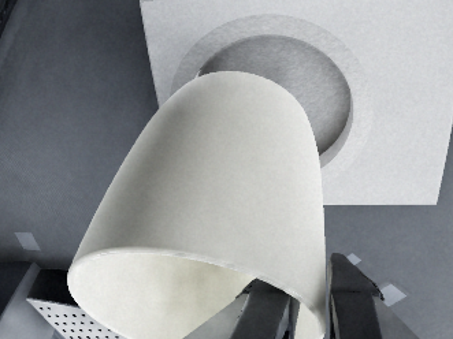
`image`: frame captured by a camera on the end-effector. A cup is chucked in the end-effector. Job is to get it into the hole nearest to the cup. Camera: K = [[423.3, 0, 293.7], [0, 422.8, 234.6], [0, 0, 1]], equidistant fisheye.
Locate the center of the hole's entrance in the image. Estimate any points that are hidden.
(270, 114)
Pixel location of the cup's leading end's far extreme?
(230, 174)
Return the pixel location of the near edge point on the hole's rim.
(289, 36)
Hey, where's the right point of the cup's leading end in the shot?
(307, 143)
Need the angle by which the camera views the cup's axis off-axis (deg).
42.2°
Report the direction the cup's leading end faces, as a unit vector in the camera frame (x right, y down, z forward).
[0.08, -0.82, 0.57]
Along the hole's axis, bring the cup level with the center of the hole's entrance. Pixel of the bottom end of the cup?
(240, 121)
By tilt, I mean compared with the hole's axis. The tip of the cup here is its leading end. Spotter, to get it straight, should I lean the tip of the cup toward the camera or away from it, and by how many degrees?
Away from the camera, 13.8°
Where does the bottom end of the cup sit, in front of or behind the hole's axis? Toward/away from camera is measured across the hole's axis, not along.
behind
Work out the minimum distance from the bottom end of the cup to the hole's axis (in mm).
13.4 mm
